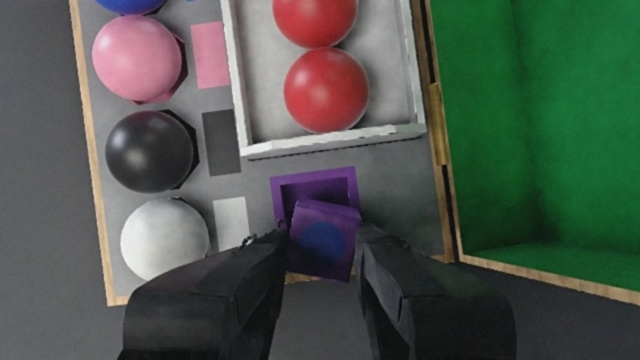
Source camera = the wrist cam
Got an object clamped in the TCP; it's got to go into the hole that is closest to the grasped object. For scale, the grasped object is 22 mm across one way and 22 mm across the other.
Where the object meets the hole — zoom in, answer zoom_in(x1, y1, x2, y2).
zoom_in(260, 150, 420, 310)
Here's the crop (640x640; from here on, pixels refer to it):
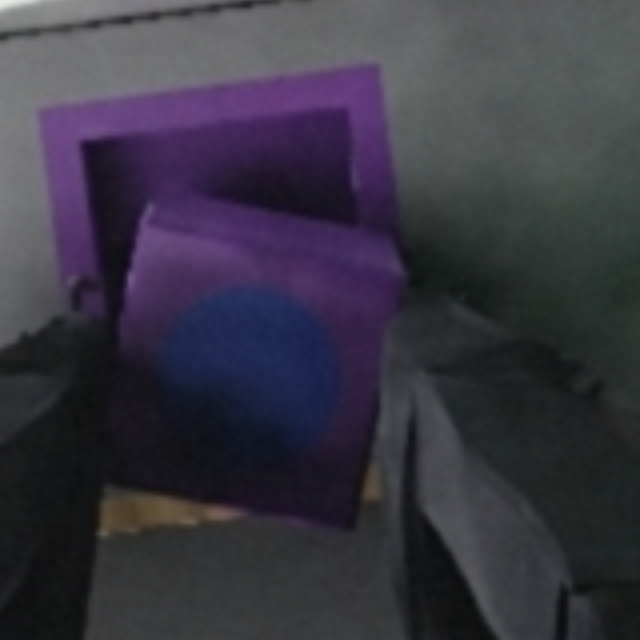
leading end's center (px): (250, 327)
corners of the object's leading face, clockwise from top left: (156, 186), (393, 234), (344, 466), (110, 418)
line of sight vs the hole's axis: 3.6 degrees

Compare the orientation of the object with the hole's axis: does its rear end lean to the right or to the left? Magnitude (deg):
left, 0.2 degrees

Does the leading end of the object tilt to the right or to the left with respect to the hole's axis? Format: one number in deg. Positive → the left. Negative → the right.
-0.2

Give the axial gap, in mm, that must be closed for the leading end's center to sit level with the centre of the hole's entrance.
Hard to tell from nearly end-on: about 0 to 17 mm. A look from the side would help.
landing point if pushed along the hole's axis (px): (251, 325)

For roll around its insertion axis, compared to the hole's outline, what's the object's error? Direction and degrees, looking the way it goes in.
Clockwise 18.1°

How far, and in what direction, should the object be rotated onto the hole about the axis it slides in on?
18.1 degrees counterclockwise
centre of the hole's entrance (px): (229, 257)

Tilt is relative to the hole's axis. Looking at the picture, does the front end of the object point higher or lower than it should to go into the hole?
higher

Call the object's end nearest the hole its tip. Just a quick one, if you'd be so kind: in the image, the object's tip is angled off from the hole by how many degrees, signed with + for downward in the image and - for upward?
-5.4°
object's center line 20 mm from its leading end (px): (248, 373)
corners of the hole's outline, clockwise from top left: (78, 139), (350, 108), (381, 376), (109, 406)

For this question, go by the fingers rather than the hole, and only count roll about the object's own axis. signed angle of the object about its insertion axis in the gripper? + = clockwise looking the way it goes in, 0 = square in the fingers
+11.1°

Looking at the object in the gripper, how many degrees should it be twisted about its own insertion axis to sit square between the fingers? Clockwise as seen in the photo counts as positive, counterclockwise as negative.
-11.1°

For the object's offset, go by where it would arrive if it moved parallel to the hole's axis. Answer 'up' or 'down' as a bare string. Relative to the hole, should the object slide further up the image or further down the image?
up
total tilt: 5.4 degrees
